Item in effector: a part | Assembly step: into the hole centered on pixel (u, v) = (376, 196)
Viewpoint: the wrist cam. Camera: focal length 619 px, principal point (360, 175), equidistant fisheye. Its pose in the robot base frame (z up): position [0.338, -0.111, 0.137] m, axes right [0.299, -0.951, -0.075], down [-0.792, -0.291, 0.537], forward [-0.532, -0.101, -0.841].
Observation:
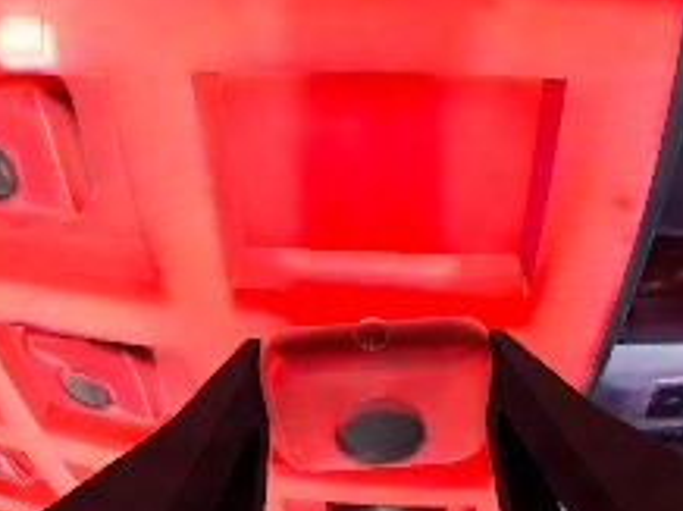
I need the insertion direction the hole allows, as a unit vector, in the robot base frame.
[0.00, 0.00, -1.00]
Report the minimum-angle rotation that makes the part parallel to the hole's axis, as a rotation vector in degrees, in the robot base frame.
[-3, -7, 0]
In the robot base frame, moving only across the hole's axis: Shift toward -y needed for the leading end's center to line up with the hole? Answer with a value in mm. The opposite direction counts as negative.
-11
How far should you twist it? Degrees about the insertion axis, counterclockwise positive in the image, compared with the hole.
-4
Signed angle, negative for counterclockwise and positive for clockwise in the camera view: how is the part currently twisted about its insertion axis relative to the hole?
-4°
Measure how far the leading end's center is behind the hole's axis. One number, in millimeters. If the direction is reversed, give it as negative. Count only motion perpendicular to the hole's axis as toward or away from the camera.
32
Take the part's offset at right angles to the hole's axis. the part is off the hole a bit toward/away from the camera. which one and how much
away, 32 mm
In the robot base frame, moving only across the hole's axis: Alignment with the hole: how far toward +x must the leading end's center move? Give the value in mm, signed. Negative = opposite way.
30
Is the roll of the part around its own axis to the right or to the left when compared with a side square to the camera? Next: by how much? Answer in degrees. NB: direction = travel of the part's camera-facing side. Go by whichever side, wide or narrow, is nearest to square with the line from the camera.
left, 1 degree
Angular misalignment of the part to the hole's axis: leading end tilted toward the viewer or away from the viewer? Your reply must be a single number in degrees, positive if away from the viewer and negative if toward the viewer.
6
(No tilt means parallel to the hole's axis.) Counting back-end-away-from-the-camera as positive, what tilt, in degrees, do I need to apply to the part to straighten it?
6 degrees
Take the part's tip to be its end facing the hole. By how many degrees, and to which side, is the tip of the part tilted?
5° to the left
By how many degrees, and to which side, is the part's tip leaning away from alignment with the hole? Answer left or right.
5 degrees, left
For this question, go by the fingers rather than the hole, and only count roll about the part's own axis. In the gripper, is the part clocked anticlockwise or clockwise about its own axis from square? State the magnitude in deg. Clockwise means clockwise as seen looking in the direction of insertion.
anticlockwise, 3 degrees
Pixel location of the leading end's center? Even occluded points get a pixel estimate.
(377, 385)
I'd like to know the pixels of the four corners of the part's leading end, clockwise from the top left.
(254, 324), (489, 307), (480, 431), (284, 445)
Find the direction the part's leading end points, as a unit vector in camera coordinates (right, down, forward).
[-0.02, -0.45, 0.89]
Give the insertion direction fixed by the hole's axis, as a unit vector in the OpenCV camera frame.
[0.08, -0.54, 0.84]
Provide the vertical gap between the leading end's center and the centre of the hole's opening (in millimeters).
17 mm
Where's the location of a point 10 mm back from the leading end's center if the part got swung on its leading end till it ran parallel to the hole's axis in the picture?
(374, 428)
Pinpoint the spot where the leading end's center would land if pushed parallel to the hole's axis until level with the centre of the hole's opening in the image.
(381, 323)
